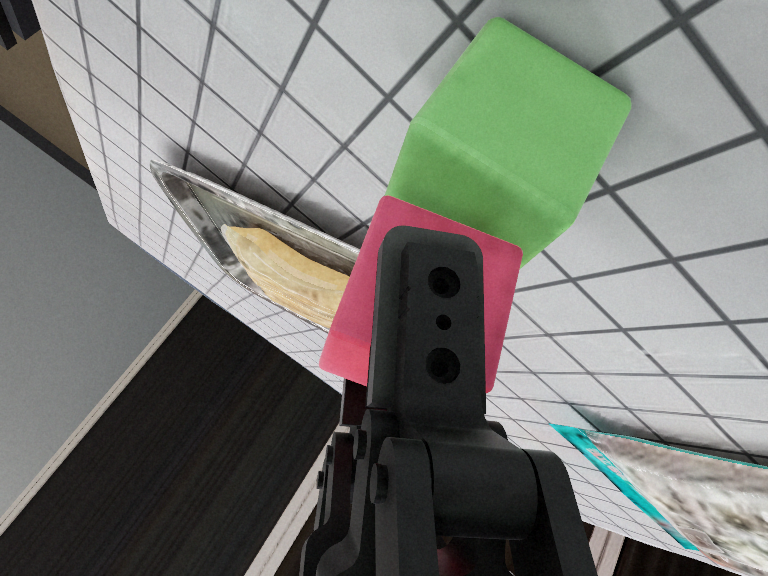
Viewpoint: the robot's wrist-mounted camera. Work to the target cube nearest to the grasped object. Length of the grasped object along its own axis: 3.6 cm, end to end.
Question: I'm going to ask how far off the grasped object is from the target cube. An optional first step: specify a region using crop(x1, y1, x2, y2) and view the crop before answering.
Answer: crop(290, 0, 710, 420)
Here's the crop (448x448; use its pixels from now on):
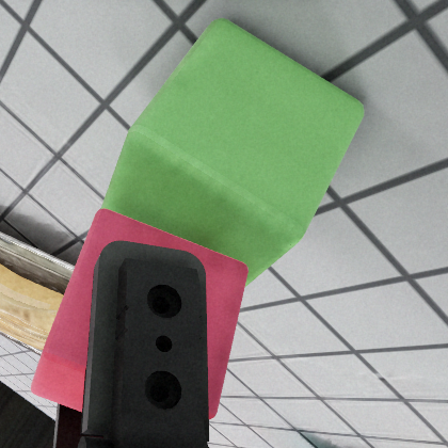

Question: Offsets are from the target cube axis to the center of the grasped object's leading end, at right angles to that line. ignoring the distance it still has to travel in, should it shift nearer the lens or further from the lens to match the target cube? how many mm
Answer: further from the lens, 7.2 mm

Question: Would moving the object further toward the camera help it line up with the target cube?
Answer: No

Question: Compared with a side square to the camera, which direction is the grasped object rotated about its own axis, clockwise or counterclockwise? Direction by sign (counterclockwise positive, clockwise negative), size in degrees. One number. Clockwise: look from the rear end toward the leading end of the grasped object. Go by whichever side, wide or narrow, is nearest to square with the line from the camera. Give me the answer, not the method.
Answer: -9

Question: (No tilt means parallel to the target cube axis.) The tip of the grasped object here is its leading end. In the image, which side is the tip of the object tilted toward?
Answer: Left

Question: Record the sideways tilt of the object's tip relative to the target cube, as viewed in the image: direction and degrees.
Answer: Left, 13°
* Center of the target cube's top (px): [179, 235]
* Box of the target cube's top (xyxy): [93, 134, 298, 310]
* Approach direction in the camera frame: [0.51, -0.77, 0.38]
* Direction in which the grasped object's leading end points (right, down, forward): [0.30, -0.86, 0.41]
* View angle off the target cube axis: 57 degrees
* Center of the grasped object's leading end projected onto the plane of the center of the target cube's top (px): [183, 220]
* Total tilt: 13 degrees
